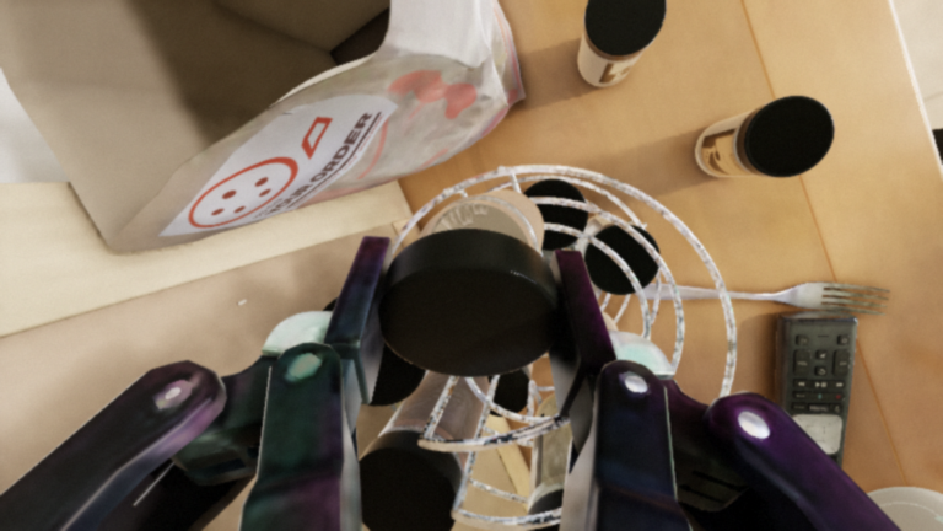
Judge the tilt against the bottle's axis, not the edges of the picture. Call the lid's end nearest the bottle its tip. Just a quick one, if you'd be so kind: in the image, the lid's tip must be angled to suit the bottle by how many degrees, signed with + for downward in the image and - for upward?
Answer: +32°
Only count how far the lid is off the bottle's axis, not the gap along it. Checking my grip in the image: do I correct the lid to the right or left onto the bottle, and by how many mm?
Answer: Left, 5 mm
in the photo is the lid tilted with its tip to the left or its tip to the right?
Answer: left
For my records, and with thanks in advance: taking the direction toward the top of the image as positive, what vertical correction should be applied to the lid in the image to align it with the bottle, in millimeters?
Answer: +3 mm
